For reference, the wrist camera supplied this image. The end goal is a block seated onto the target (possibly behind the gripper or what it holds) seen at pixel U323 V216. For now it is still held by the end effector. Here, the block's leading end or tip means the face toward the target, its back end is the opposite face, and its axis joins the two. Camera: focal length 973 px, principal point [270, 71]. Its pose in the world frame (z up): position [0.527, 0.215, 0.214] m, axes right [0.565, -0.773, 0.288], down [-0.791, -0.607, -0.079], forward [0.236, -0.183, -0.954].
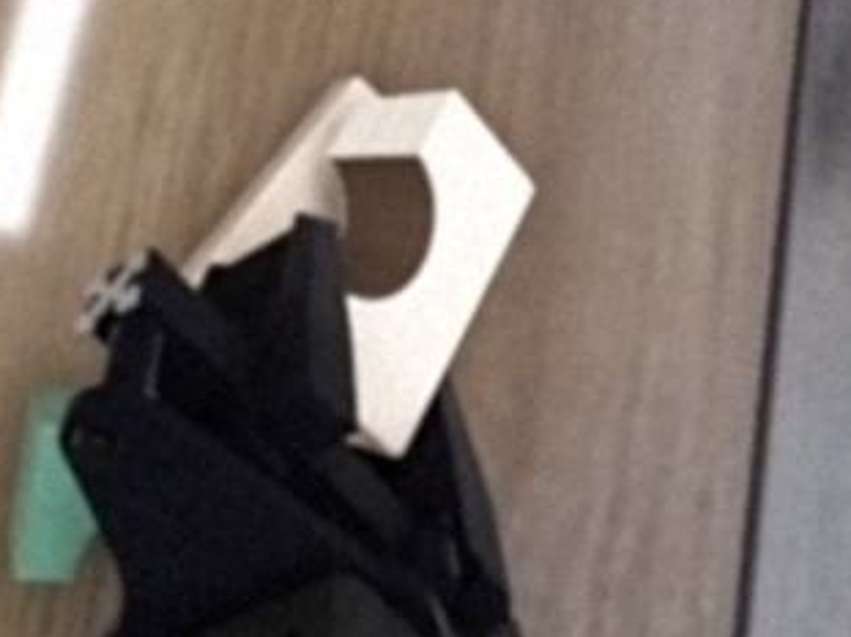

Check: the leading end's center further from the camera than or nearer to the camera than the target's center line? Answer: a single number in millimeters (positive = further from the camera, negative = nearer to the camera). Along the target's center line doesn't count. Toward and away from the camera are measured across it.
-1.7
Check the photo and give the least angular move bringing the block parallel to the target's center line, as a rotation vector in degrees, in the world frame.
[-15, -13, 0]
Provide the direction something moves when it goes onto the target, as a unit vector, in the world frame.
[0.00, 0.00, -1.00]
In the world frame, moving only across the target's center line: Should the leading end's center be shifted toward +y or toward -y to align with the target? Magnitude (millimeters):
+y, 1.4 mm
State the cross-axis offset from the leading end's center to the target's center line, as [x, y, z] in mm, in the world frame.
[8.0, 1.4, 0.0]
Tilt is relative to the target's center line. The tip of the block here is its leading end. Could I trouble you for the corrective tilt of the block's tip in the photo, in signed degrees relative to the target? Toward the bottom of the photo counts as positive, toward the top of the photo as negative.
-6°
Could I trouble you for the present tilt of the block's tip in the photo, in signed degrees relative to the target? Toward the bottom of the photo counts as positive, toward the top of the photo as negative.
+6°
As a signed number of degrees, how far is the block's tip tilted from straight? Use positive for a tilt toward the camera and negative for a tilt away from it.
+18°
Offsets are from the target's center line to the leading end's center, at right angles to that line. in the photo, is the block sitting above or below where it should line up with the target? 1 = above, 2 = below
2
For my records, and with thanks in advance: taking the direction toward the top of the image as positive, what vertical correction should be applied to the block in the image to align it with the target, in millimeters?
+7.9 mm
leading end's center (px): [328, 257]
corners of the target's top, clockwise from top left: [358, 73], [446, 156], [288, 366], [189, 282]
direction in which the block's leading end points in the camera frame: [-0.59, 0.09, 0.80]
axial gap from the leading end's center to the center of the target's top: 12.9 mm
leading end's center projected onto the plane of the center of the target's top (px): [308, 251]
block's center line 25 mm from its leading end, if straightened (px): [377, 272]
